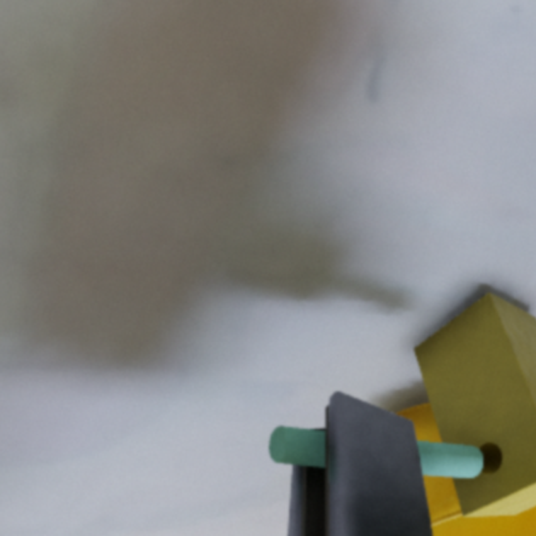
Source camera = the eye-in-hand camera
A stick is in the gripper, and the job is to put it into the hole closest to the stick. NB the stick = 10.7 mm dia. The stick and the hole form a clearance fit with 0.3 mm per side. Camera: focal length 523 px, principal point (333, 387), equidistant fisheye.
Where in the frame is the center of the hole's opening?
(488, 458)
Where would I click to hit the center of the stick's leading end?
(471, 462)
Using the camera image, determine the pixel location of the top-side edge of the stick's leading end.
(473, 445)
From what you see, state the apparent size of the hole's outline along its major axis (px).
32 px
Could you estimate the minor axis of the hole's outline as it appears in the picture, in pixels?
26 px
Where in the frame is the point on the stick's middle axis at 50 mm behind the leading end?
(351, 451)
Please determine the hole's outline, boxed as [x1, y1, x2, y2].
[475, 442, 502, 474]
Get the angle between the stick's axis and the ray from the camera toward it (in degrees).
40.0°
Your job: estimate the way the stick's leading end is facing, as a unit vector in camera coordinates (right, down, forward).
[0.82, 0.15, 0.56]
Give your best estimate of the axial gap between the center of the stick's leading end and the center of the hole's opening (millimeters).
13.0 mm
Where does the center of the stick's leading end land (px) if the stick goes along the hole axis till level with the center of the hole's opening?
(492, 464)
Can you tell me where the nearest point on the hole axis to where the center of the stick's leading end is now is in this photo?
(467, 455)
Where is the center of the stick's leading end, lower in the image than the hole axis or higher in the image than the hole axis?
Lower
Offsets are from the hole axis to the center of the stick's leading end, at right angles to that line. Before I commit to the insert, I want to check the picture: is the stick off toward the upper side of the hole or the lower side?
It's off toward the lower side in the picture.
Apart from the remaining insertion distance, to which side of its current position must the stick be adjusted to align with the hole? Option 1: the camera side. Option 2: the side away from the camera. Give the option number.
2
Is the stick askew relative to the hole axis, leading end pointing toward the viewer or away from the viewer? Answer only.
Toward
